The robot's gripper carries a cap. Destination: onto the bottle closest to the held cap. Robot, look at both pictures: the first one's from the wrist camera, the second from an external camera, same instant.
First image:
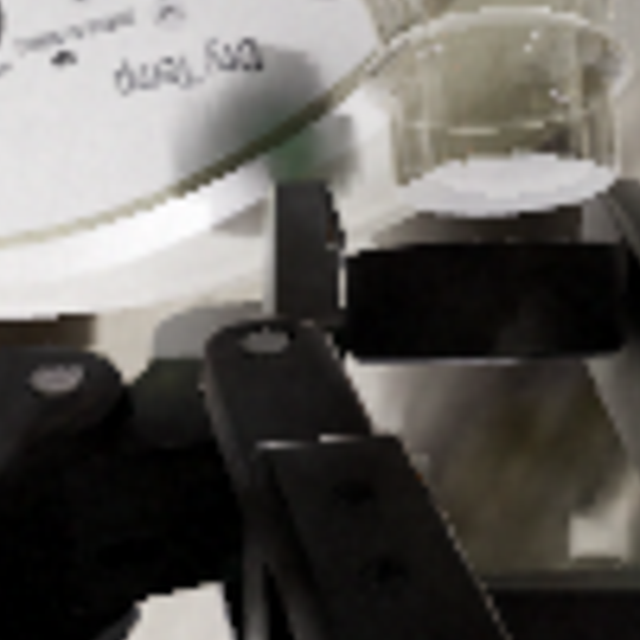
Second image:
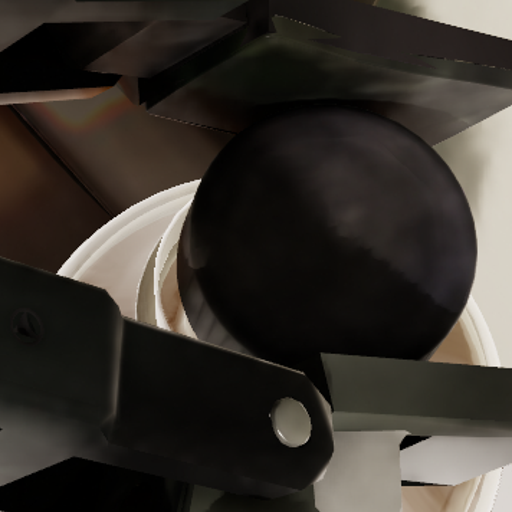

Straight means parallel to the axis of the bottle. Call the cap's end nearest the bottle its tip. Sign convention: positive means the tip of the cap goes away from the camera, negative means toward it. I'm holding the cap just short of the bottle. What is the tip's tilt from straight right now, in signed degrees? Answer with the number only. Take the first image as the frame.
-7

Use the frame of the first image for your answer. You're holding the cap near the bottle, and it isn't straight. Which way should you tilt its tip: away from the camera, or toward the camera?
away

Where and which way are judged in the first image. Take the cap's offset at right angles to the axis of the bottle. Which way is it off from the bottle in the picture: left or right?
Left

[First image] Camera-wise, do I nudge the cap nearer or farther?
nearer

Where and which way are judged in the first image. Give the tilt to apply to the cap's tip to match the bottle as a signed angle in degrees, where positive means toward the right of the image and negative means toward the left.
-3°
